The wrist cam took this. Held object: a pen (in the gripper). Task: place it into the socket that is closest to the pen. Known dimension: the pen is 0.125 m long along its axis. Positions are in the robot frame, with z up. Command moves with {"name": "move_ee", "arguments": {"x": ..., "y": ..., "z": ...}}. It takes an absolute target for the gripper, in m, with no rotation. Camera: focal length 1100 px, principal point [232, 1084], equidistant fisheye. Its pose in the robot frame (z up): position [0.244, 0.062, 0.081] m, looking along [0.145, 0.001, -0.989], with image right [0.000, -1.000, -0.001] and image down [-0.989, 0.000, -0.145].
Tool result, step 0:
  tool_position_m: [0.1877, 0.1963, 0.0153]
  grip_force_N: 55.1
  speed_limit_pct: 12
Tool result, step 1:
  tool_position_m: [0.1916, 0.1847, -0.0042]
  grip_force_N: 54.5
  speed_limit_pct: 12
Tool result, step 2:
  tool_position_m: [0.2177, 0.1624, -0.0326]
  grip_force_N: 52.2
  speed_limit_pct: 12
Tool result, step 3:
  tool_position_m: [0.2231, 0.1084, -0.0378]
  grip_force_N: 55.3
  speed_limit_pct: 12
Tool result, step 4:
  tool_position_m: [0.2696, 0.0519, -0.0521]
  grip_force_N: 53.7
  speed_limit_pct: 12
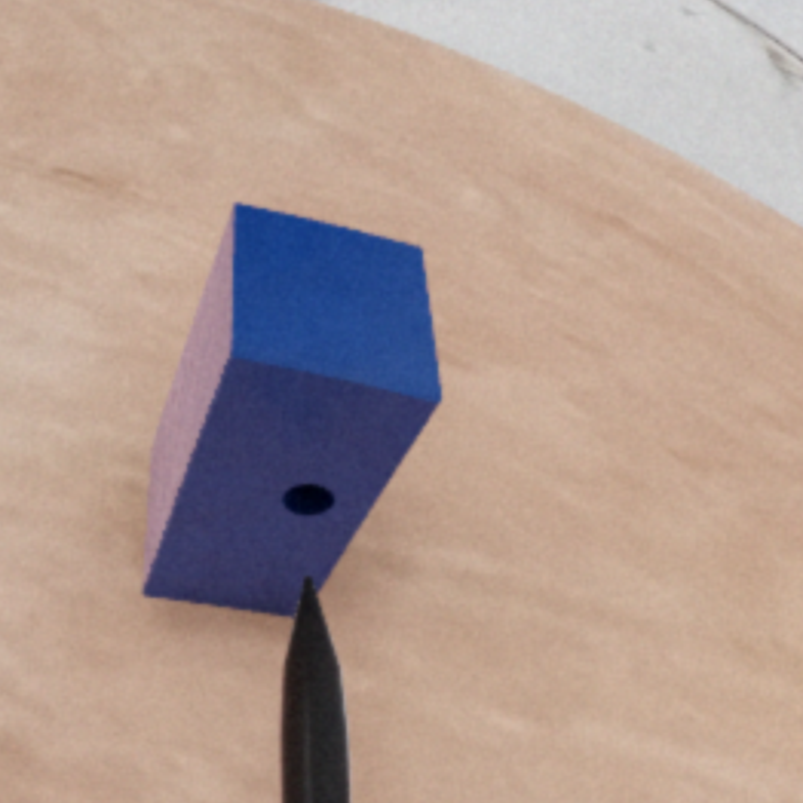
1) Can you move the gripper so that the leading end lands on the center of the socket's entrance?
{"name": "move_ee", "arguments": {"x": 0.2848, "y": 0.0513, "z": -0.0539}}
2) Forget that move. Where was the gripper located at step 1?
[0.1916, 0.1847, -0.0042]
